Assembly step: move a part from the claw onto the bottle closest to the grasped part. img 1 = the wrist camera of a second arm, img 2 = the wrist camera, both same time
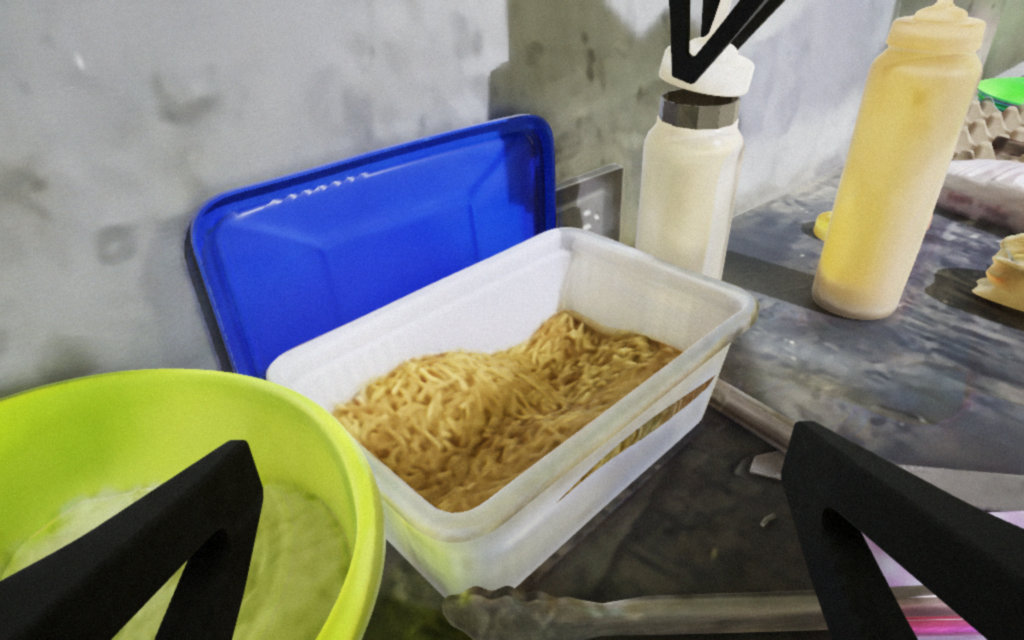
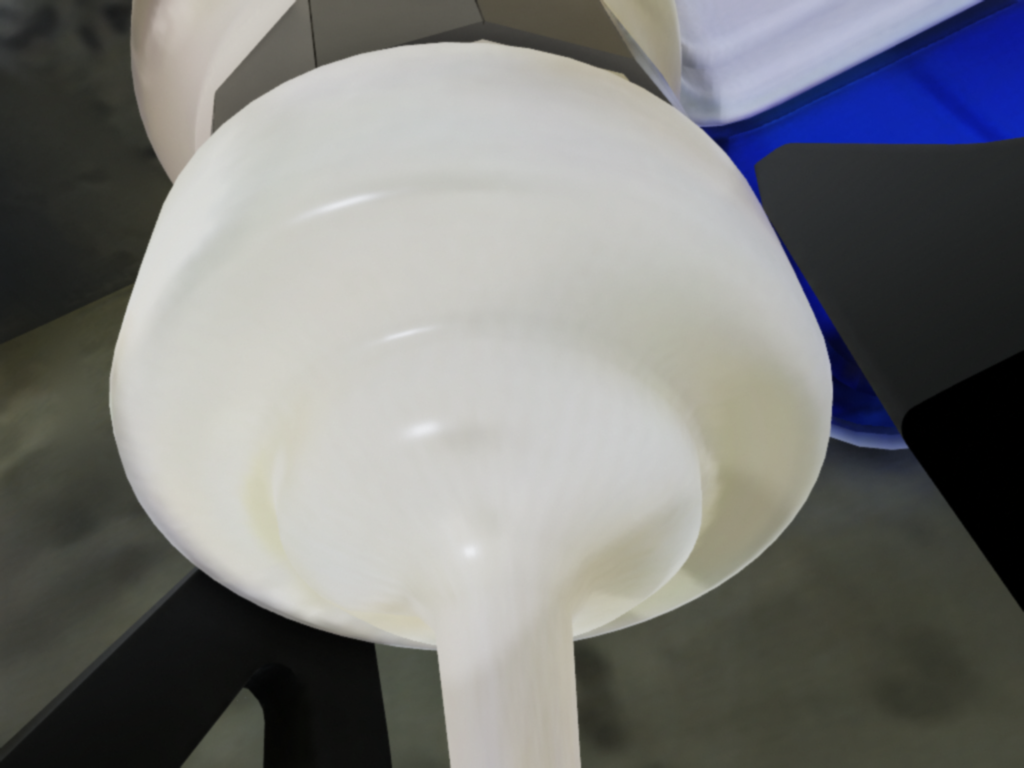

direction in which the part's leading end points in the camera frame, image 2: [-0.09, -0.69, 0.72]
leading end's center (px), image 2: (479, 337)
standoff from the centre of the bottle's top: 8.3 mm
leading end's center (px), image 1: (702, 83)
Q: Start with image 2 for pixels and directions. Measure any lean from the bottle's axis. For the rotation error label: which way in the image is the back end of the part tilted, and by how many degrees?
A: Left, 6°
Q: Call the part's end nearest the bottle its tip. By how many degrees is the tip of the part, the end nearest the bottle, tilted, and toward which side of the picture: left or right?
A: 6° to the right
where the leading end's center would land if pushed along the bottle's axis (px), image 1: (700, 96)
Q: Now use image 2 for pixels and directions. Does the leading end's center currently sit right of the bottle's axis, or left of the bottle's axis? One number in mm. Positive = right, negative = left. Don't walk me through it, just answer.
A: -0.7
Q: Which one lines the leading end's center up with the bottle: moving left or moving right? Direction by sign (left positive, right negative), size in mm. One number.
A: -0.7
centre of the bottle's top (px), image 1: (699, 96)
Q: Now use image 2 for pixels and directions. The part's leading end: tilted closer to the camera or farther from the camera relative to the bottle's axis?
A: farther
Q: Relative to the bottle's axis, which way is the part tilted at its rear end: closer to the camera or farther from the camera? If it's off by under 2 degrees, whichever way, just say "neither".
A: closer
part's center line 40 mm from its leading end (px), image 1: (721, 15)
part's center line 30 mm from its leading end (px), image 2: (506, 634)
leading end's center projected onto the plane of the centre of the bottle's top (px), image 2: (463, 277)
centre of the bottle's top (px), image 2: (470, 276)
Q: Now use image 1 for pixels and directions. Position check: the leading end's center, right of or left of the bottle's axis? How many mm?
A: right, 0.6 mm
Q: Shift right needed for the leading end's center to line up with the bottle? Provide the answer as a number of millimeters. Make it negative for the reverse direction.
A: -0.6
